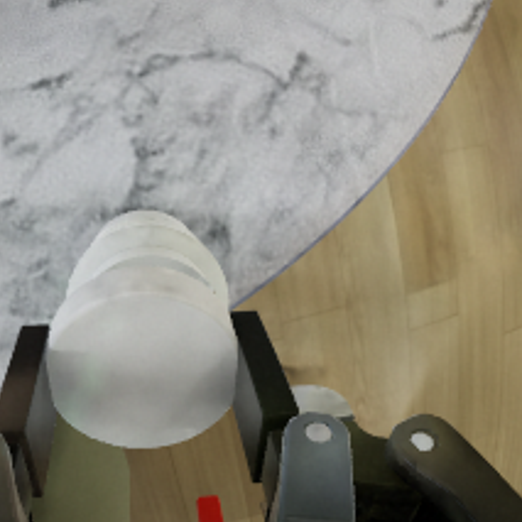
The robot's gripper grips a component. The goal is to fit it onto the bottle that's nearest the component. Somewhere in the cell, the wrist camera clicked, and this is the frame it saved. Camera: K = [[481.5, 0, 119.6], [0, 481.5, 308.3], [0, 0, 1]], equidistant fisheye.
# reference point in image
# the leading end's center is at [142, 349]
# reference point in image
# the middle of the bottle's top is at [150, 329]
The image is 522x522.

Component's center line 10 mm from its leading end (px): [142, 374]
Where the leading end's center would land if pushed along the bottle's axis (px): [141, 335]
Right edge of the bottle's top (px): [224, 325]
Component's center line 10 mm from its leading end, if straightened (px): [142, 364]
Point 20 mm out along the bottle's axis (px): [152, 356]
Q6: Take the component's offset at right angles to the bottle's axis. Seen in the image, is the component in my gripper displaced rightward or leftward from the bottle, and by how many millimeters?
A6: Leftward, 2.3 mm
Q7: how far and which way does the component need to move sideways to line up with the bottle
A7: 2.3 mm right
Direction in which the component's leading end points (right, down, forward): [0.02, -0.52, 0.86]
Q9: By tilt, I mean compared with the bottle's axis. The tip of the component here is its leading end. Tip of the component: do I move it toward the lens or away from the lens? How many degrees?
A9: Away from the lens, 15°
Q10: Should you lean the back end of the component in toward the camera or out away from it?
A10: toward
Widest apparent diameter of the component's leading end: 186 px
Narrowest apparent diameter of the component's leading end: 151 px
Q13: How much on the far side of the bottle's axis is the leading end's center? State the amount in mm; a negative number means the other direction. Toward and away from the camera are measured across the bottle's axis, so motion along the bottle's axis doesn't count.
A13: +1.6
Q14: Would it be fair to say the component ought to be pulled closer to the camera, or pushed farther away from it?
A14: pulled
